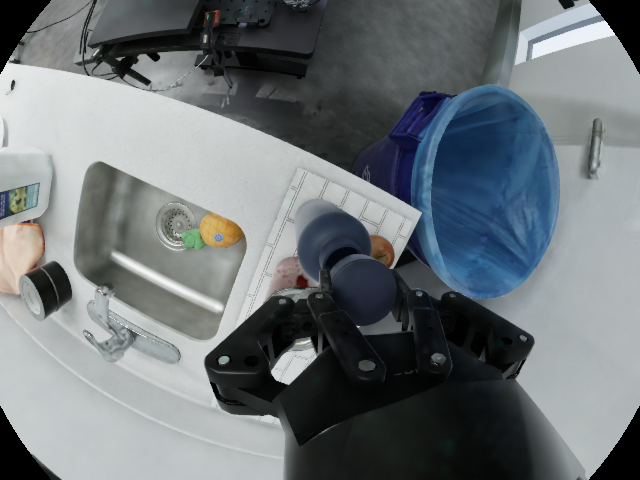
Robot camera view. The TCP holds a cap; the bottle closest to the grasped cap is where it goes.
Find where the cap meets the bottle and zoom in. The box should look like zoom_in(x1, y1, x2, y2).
zoom_in(300, 200, 420, 320)
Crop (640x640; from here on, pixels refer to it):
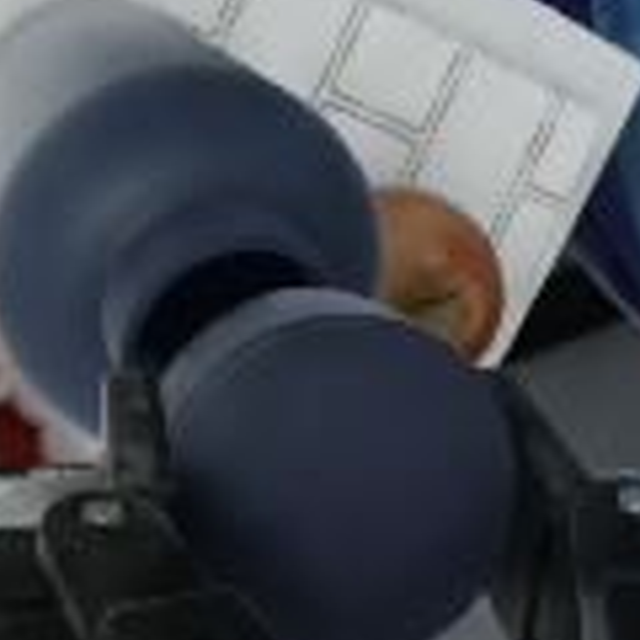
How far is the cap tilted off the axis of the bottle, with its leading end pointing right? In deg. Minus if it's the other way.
6
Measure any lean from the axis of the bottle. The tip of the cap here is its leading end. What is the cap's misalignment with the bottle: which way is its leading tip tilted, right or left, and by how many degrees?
Right, 6 degrees
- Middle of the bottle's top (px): (244, 357)
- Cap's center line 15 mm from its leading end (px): (323, 473)
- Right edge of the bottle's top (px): (364, 350)
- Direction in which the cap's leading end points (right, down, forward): [-0.01, -0.05, 1.00]
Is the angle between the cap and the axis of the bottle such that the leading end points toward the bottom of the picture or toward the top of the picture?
Down
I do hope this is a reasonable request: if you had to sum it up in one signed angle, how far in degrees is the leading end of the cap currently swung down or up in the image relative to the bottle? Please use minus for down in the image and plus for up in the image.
-11°
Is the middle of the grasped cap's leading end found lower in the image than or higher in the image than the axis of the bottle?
Lower
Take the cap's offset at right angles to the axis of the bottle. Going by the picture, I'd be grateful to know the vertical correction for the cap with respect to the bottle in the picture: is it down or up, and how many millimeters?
Up, 5 mm
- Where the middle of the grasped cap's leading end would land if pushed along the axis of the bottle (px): (268, 387)
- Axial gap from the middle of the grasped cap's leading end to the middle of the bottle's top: 21 mm
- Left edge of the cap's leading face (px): (145, 451)
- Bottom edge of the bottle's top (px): (239, 471)
